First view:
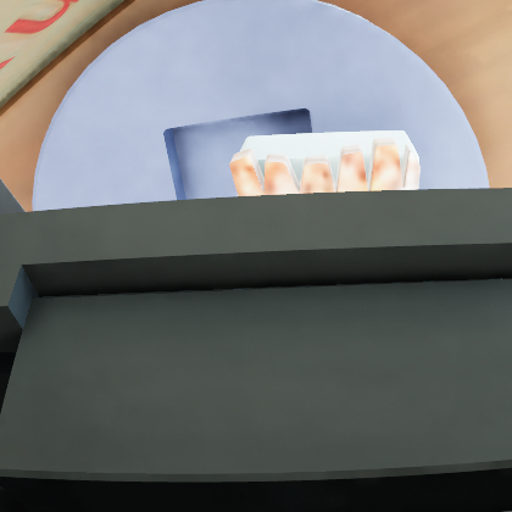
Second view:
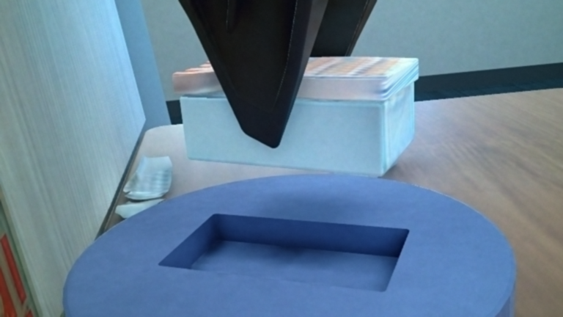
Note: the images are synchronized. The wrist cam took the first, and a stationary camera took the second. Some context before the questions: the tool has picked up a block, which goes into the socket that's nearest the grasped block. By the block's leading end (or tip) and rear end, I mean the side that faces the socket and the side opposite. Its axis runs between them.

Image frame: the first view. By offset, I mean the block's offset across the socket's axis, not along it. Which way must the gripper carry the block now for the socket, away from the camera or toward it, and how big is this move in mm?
Away from the camera, 5.3 mm.

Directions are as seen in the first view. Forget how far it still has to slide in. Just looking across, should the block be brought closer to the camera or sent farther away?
farther away

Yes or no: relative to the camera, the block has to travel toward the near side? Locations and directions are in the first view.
No

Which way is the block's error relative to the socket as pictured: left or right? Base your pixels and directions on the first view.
Right

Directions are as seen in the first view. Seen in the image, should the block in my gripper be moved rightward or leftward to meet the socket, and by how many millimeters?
Leftward, 20.4 mm

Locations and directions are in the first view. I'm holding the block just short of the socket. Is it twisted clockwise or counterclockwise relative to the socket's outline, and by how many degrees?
Clockwise, 5 degrees.

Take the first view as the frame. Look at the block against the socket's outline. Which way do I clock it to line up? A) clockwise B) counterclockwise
B

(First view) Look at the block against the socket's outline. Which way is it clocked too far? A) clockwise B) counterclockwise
A
